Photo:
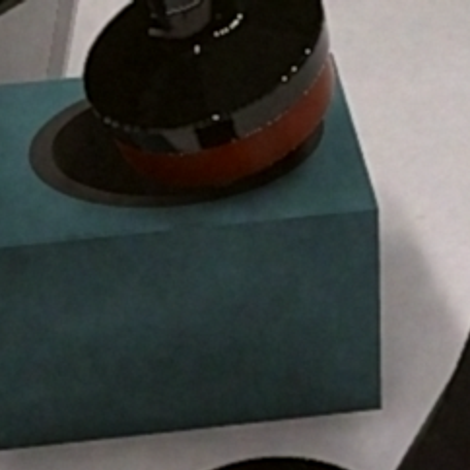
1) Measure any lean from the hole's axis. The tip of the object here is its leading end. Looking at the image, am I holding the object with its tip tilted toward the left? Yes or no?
No
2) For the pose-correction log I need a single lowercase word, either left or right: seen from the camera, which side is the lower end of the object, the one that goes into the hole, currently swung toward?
right
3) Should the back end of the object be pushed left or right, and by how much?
Right, 13°
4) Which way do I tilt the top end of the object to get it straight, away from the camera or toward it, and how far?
Away from the camera, 13 degrees
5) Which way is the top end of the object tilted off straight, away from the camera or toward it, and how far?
Toward the camera, 13 degrees
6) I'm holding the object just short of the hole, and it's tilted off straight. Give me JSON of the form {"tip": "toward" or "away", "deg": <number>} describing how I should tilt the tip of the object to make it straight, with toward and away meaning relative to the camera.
{"tip": "toward", "deg": 13}
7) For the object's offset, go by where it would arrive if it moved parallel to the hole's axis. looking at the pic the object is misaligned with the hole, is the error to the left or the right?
to the right
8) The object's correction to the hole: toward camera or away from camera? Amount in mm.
Away from camera, 10.3 mm.
